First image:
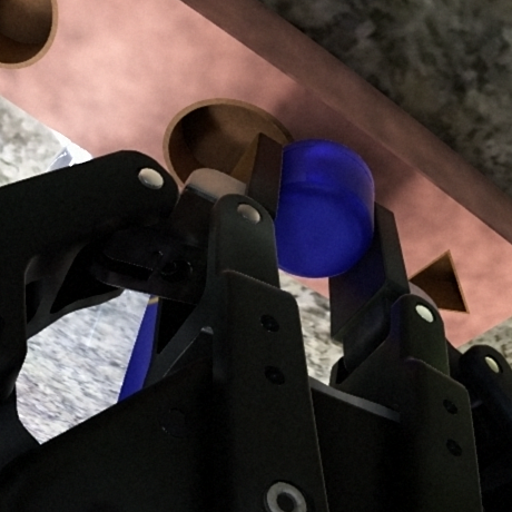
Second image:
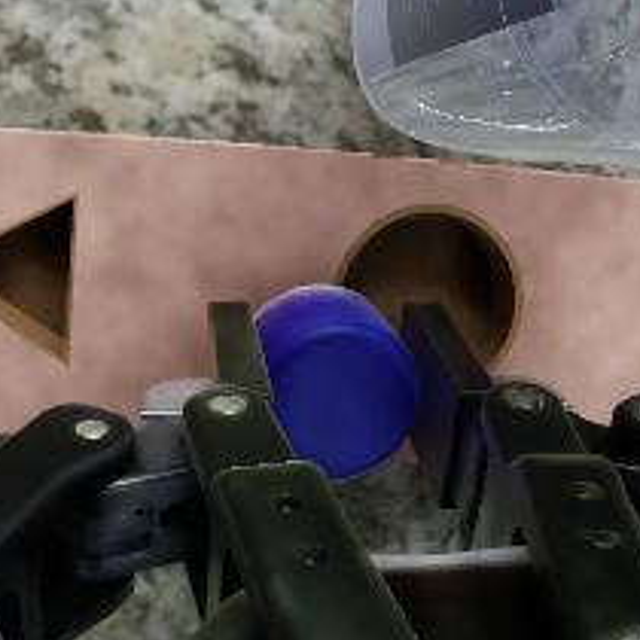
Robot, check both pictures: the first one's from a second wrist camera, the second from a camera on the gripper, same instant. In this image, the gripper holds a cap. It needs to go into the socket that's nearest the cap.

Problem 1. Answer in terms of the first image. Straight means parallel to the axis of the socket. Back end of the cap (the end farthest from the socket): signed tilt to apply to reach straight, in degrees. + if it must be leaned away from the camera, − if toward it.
8°
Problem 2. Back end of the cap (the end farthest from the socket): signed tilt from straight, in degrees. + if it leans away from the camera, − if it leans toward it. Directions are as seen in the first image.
-8°
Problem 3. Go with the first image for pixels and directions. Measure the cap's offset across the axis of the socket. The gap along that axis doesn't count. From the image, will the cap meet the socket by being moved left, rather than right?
Yes
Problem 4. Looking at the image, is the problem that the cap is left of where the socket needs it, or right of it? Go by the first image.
It's right of it.
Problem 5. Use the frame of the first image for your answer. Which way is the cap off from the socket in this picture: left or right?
right
